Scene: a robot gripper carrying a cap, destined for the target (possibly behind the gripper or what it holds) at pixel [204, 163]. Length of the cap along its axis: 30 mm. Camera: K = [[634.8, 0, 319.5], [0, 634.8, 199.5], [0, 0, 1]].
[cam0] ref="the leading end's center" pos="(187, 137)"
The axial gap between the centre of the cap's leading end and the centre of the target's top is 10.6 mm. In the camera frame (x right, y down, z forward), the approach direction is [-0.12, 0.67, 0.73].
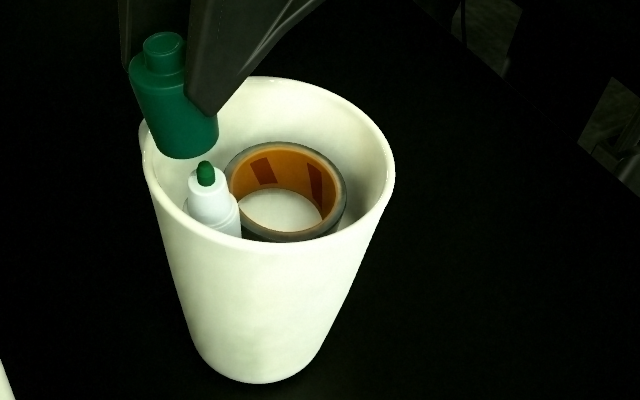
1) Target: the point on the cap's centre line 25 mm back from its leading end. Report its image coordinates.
(167, 61)
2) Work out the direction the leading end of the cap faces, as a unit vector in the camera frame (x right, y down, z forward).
[0.04, 0.64, 0.77]
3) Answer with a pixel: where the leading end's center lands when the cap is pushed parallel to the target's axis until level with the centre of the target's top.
(189, 165)
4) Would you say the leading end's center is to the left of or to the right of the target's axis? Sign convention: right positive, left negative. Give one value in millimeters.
-4.3
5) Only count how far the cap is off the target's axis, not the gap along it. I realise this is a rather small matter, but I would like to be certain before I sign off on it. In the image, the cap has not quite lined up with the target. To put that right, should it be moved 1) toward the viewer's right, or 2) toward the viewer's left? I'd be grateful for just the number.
1
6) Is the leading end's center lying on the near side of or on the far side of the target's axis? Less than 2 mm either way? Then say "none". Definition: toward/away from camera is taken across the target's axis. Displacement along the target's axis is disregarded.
none
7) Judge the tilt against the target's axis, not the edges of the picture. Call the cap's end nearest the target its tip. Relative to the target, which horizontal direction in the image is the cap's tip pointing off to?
Right
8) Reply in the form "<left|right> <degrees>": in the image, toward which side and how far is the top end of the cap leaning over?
left 9
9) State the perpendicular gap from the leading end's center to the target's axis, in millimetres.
4.4 mm
